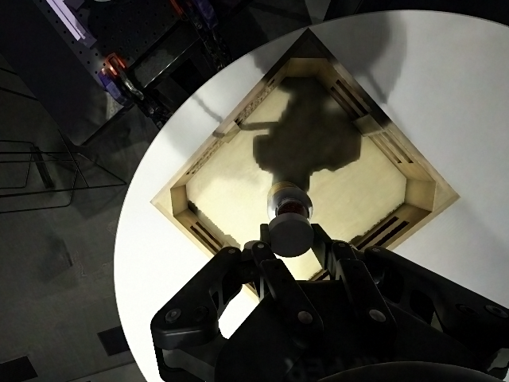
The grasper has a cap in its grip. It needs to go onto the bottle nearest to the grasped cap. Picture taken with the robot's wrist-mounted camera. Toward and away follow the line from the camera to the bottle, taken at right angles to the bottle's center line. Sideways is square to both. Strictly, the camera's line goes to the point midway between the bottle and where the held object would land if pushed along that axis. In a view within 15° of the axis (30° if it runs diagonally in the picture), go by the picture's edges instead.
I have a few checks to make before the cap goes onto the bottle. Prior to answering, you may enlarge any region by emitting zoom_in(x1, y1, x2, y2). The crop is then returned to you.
zoom_in(220, 170, 330, 280)
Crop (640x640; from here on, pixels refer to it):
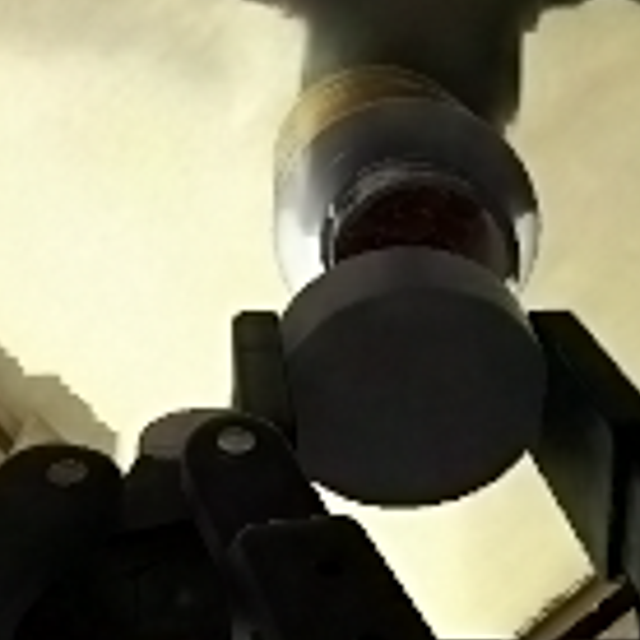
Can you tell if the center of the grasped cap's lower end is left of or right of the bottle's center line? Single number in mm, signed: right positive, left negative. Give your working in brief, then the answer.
Leading end at [398, 359], bottle at [423, 267]
Gap along the axis ≈ 38.3 mm
Pushed straight on, it lands at [375, 283]
Its miss has a component of 50.5 px left
Scale that way ≈ 5.32 px/mm
Offset = 50.5 / 5.32 = 9.5 mm
=> -9.5
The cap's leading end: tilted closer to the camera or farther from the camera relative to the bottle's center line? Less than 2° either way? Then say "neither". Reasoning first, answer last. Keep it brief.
If it were straight, the cap would be seen about 22° from end-on
It's seen about 38° from end-on
Its tail end leans 38 - 22 = 16° farther from the camera, so its leading end points closer to the camera
=> closer
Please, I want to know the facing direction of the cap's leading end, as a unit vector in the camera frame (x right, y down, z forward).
[0.00, -0.41, 0.91]
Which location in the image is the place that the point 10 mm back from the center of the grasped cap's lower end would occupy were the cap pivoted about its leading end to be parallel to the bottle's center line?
[407, 385]
